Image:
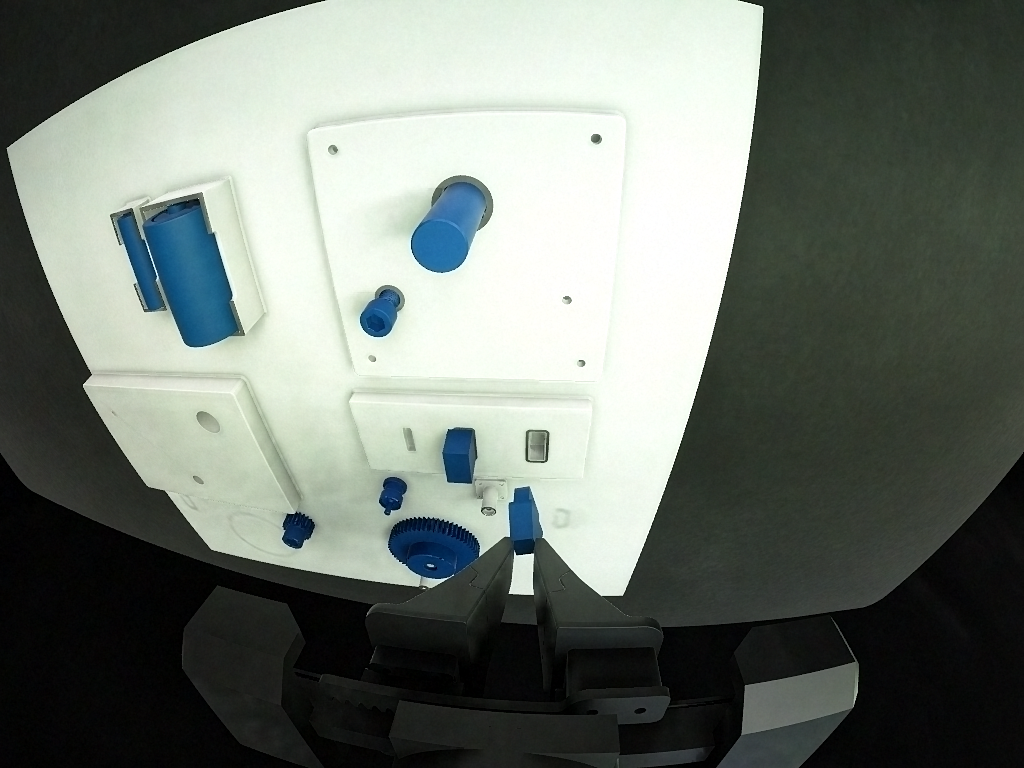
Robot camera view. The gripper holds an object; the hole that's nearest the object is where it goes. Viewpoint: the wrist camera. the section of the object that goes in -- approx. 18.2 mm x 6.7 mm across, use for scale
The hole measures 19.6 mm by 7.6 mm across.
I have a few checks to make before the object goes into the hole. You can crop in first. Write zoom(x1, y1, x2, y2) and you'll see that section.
zoom(450, 400, 640, 590)
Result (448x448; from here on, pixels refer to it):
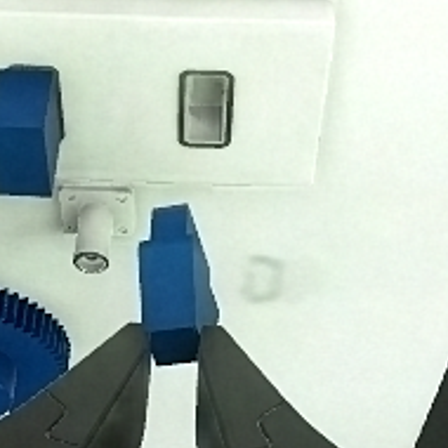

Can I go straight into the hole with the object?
Not yet. Tilt the object's rear end 8° farther from the camera, pivoting on its leading end. Roll it 15° clockwise, as seen from its rear end. Shift the object 4 mm right. Then push it straight in.

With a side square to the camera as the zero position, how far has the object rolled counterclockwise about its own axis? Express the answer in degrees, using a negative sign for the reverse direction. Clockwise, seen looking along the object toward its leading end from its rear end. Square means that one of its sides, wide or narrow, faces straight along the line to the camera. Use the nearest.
+16

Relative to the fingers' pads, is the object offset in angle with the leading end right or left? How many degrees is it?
1° left
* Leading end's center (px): [182, 240]
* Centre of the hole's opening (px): [205, 110]
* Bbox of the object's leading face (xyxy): [151, 203, 210, 274]
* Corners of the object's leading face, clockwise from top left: [151, 208], [187, 203], [210, 269], [176, 274]
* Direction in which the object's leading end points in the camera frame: [0.06, -0.51, 0.86]

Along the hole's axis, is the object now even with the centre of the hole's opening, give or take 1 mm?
No
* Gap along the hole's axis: 34 mm
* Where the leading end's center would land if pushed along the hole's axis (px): [188, 110]
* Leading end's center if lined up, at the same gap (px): [201, 240]
